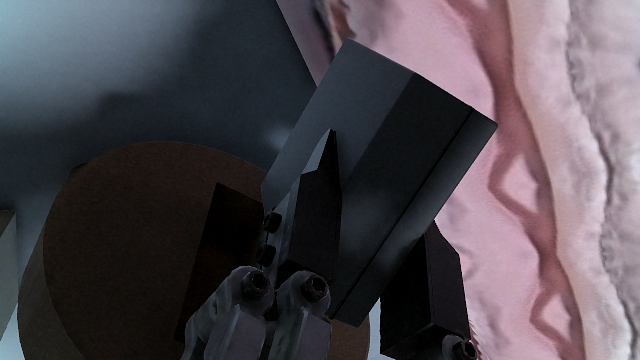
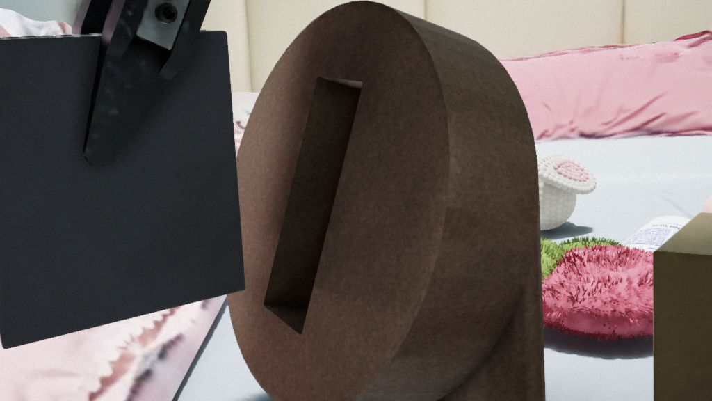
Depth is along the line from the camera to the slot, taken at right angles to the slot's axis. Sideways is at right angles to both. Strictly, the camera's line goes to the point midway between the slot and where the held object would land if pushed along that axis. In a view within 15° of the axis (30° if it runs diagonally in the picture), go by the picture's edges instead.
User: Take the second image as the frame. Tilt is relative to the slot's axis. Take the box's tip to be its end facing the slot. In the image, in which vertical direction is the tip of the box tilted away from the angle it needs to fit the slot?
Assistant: Up
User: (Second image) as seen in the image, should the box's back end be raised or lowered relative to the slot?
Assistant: it should be raised.
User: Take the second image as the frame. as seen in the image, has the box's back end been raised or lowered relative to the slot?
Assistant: it's been lowered.
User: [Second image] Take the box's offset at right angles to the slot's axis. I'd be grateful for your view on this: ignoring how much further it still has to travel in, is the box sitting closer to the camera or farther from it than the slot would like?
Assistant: farther
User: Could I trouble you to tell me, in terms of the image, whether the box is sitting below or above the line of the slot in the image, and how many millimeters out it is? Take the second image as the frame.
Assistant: Above, 7.9 mm
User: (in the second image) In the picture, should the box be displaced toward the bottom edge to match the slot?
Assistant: Yes
